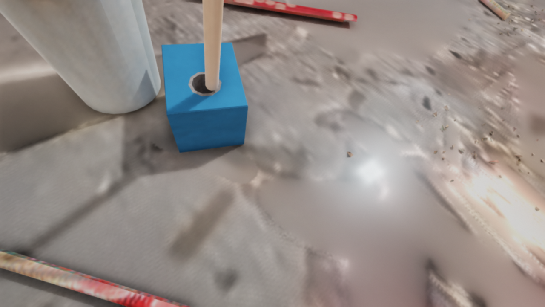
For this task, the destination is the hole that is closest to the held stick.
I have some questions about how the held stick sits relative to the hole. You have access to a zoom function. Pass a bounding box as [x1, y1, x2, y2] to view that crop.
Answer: [140, 0, 280, 140]
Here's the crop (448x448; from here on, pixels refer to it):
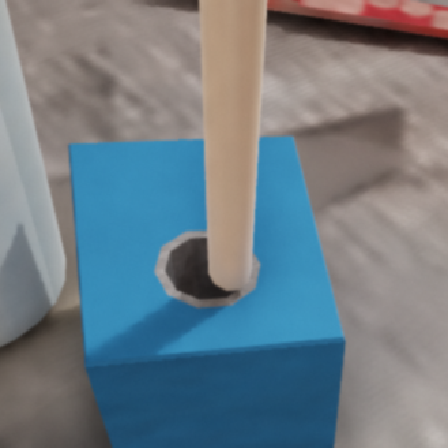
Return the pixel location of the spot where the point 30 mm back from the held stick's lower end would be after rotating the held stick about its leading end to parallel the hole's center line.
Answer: (211, 26)
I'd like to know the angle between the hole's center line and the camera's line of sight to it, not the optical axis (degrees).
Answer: 44 deg
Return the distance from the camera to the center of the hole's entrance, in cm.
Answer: 10.5 cm
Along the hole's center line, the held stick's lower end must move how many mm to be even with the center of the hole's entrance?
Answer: 2 mm
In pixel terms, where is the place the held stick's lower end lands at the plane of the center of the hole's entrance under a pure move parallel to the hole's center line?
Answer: (230, 284)
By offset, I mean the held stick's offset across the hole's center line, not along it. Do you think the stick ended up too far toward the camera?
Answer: Yes
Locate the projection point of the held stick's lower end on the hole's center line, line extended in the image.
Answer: (207, 257)
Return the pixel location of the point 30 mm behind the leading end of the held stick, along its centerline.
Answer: (232, 87)
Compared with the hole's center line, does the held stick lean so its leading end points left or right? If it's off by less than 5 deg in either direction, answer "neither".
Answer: neither
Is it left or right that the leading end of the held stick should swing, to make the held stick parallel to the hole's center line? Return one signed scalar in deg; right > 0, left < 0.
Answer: 2
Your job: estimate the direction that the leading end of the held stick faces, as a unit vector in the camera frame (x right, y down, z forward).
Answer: [-0.23, 0.27, 0.94]
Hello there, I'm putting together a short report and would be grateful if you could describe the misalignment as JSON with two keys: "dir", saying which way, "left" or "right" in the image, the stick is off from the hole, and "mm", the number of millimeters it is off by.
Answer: {"dir": "right", "mm": 2}
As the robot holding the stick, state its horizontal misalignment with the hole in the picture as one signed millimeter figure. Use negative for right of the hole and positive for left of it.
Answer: -2 mm
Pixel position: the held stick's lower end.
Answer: (229, 274)
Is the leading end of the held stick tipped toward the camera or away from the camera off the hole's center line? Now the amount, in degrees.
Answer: Away, 13 deg
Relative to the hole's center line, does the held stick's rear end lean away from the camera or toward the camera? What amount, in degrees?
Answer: Toward, 13 deg
